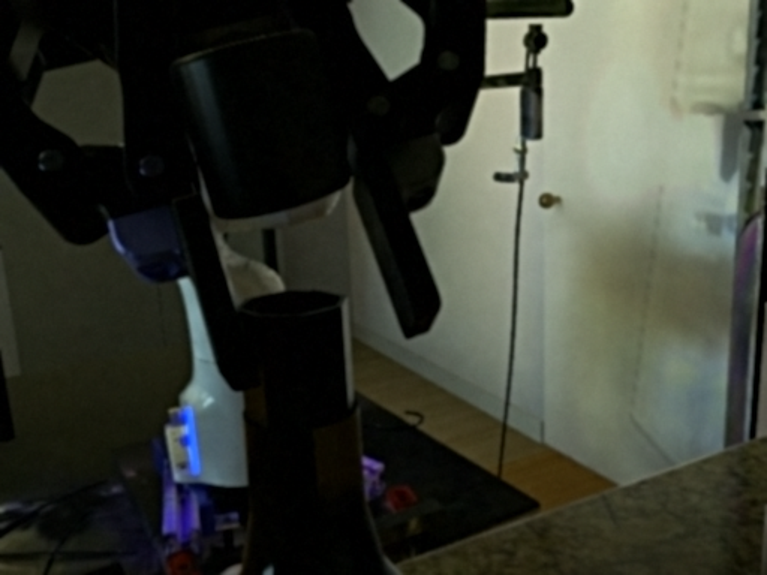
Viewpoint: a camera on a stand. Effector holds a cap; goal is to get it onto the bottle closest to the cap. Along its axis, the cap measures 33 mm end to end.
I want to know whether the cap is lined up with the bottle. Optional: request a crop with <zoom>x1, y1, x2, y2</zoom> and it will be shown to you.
<zoom>90, 0, 530, 440</zoom>
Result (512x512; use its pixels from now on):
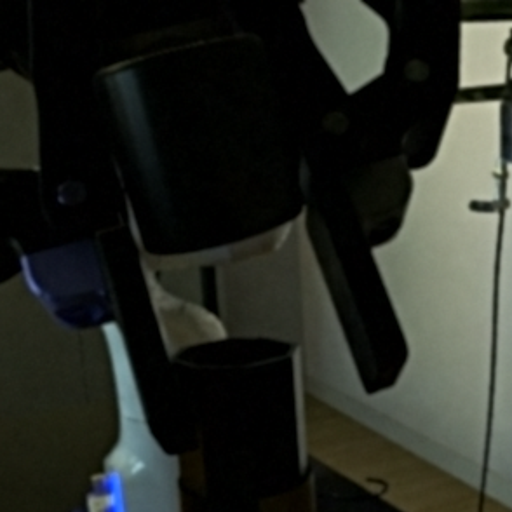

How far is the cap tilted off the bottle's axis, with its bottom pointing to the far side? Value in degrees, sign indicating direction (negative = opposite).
3.4

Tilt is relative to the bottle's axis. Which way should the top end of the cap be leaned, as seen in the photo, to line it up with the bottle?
Right

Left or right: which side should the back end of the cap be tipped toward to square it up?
Right
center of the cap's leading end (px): (226, 232)
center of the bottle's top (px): (235, 351)
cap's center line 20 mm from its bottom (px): (196, 126)
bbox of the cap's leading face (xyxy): [146, 209, 305, 258]
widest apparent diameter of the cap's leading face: 164 px
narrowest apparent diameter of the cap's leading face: 25 px
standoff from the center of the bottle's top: 23.1 mm
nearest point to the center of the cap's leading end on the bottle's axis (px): (226, 232)
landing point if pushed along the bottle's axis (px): (235, 351)
